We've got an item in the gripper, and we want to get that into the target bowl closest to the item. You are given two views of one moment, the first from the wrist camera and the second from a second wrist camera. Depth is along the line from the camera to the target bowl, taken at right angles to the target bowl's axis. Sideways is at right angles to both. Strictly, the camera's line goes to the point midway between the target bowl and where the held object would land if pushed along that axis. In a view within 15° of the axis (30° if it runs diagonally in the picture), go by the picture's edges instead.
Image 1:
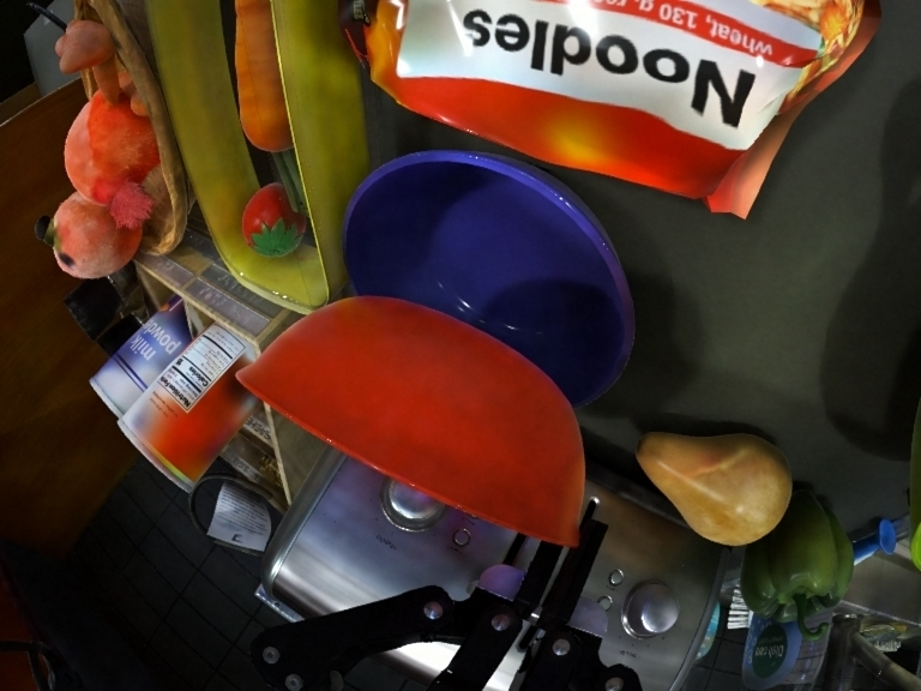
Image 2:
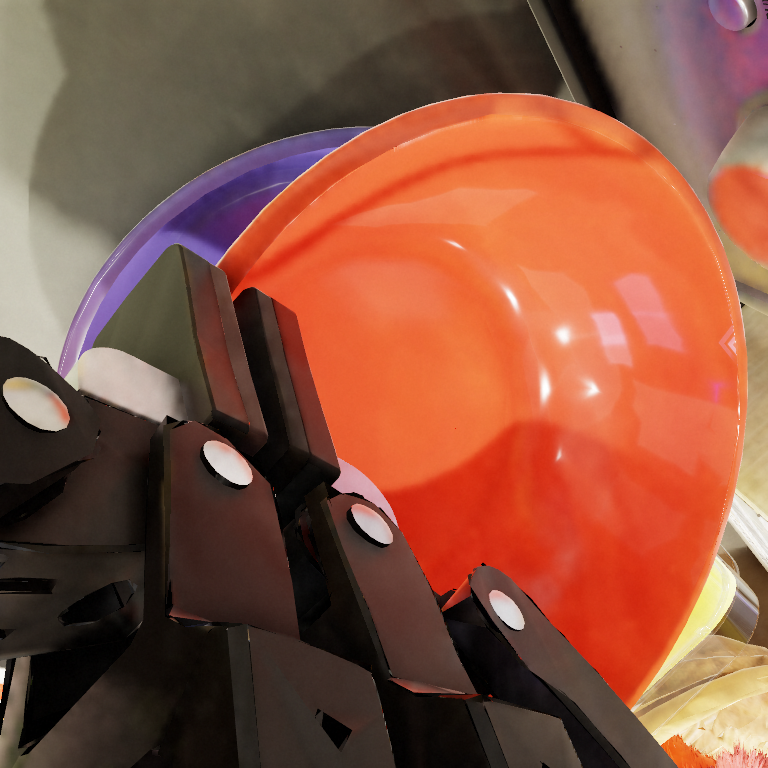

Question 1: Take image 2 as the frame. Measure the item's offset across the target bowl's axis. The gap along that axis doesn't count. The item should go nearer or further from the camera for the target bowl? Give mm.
Further, 8.1 mm.

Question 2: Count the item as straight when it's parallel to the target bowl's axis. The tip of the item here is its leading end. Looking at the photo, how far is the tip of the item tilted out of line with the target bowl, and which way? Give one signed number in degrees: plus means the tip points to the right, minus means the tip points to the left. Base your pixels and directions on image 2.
-19°

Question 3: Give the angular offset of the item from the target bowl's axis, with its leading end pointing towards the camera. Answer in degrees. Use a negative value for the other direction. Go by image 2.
-8
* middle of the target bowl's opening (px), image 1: (468, 309)
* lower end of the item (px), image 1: (458, 358)
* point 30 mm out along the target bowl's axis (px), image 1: (433, 357)
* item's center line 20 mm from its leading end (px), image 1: (436, 402)
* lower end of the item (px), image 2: (370, 435)
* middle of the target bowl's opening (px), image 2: (350, 408)
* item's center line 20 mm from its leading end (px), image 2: (421, 461)
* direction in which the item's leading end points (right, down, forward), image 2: [-0.55, -0.21, 0.81]
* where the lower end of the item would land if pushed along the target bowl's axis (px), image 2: (340, 384)
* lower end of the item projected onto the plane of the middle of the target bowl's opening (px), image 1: (483, 321)

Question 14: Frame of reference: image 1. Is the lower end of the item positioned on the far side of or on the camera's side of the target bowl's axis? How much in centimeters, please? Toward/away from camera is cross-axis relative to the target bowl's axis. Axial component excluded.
0.07 cm to the far side
